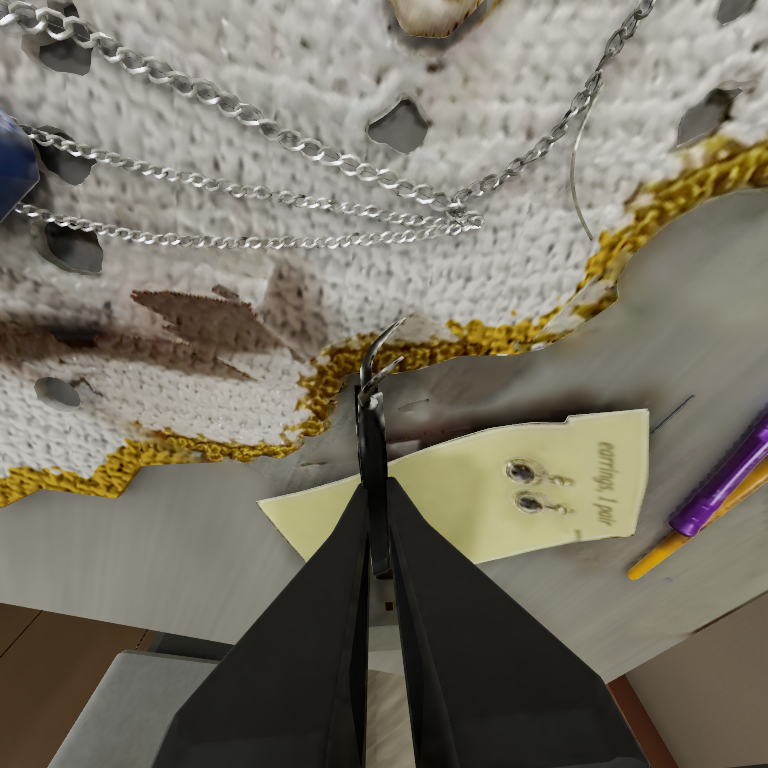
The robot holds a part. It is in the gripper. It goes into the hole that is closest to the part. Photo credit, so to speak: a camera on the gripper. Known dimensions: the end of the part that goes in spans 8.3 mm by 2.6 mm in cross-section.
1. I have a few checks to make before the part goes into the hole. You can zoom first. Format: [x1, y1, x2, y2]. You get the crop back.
[340, 510, 440, 610]
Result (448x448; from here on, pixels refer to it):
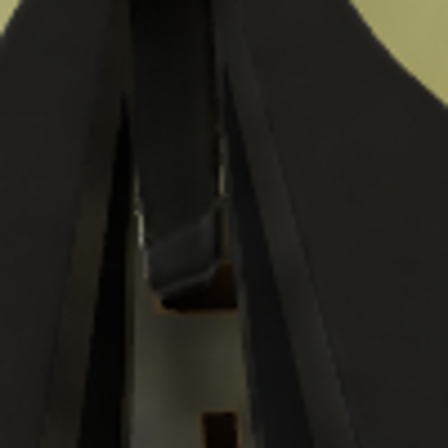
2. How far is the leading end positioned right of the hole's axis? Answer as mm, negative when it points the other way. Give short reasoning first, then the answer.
Leading end at (184, 285), hole at (209, 288)
Gap along the axis ≈ 1.8 mm
Pushed straight in, it lands at (183, 295)
Its miss has a component of 24.9 px left
Scale that way ≈ 9.26 px/mm
Offset = 24.9 / 9.26 = 2.7 mm
=> -2.7
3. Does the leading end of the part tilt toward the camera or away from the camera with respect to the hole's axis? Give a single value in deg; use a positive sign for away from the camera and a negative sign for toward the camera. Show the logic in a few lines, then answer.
If it were straight, the part would be seen about 31° from end-on
It's seen about 23° from end-on
Its rear end leans 31 - 23 = 8° toward the camera, so its leading end points away from the camera
=> +8
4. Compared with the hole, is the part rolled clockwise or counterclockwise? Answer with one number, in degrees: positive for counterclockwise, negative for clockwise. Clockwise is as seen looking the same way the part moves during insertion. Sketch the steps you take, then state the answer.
Across its leading end, its midline runs from (153, 294) to (214, 276)
Matched to the hole, that would run from (152, 287) to (215, 282)
So it's rolled about 10° counterclockwise
=> +10
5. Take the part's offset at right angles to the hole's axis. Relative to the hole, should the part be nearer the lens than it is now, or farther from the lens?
Farther
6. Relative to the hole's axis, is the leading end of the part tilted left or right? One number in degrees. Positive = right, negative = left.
+3
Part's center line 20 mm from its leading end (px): (178, 189)
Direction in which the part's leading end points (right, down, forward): [0.02, 0.83, 0.55]
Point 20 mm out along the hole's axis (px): (218, 169)
